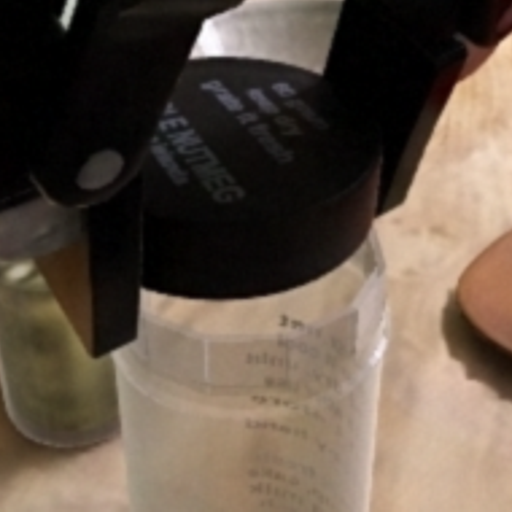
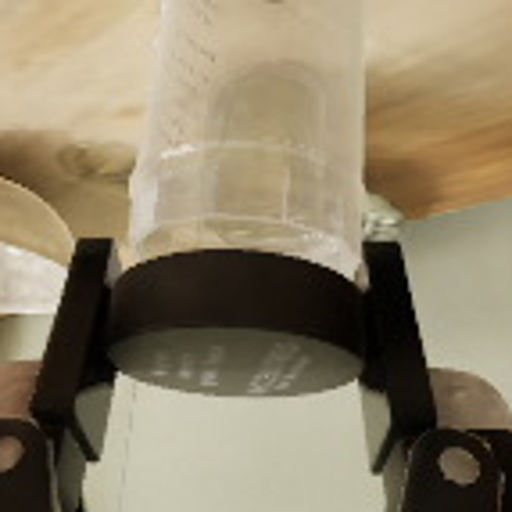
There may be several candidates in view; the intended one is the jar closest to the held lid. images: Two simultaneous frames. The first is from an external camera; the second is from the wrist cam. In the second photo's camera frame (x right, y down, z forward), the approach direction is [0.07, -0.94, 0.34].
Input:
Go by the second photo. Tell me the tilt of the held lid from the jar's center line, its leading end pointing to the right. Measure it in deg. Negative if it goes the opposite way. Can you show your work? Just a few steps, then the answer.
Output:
Leading end at (237, 304)
10 mm back along its center line: (234, 352)
If it were straight, that would be at (234, 353)
The difference has a component of 0.7 px to the right
At about 5.1 px/mm, that's 0.7 / 5.1 = 0.1 mm
Its tail end leans asin(0.1 / 10) = 1° that way, so its leading end points to the left
Answer: -1

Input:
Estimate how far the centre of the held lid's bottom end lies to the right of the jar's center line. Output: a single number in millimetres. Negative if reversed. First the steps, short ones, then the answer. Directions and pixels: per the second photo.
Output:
Leading end at (237, 304), jar at (241, 263)
Gap along the axis ≈ 5.7 mm
Pushed straight on, it lands at (238, 277)
Its miss has a component of 2.1 px to the left
Scale that way ≈ 5.02 px/mm
Offset = 2.1 / 5.02 = 0.4 mm
Answer: -0.4

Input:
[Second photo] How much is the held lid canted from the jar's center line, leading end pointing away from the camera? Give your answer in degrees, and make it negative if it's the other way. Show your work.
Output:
If it were straight, the held lid would be seen about 74° from end-on
It's seen about 69° from end-on
Its tail end leans 74 - 69 = 5° nearer to the camera, so its leading end points further from the camera
Answer: 5

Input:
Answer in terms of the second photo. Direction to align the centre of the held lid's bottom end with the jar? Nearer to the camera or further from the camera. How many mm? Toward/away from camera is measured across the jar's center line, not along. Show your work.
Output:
The second photo: leading end at (237, 304), jar at (241, 263)
The first photo: leading end at (221, 193), jar at (247, 247)
Let g be the gap along the axis, d the offset away from the second photo's camera, and s the offset to the right in the second photo
s ≈ -0.4 mm
In the second photo it looks 8.2 mm out along the axis: 0.94 g + 0.34 d = 8.2
In the first photo it looks -3.9 mm across the axis (right is positive): -0.52 d - 0.86 s = -3.9
Solving: g = 5.8 mm, d = 8.2 mm
Answer: Nearer, 8.2 mm
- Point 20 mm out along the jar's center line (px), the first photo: (243, 136)
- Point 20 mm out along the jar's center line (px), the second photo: (235, 368)
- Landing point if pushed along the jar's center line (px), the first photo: (223, 222)
